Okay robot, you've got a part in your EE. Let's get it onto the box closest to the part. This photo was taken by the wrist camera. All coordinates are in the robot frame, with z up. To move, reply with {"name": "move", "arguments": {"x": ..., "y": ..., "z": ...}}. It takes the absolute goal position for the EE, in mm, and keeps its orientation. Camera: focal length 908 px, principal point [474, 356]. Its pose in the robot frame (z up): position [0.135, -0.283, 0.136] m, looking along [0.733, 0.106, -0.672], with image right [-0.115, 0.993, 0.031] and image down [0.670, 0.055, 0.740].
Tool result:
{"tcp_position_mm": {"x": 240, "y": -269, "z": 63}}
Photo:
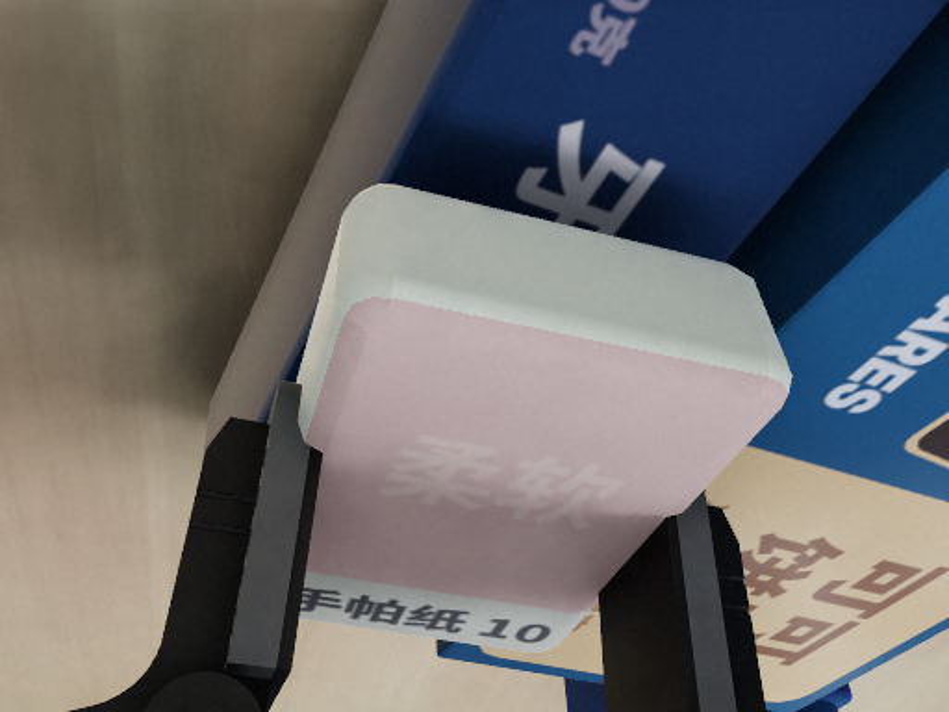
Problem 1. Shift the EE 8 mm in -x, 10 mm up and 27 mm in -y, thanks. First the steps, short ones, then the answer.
Now at {"x": 240, "y": -269, "z": 63}
Move by {"x": -8, "y": -27, "z": 10}
x: 240 - 8 = 232
y: -269 - 27 = -296
z: 63 + 10 = 73
Answer: {"name": "move", "arguments": {"x": 232, "y": -296, "z": 73}}
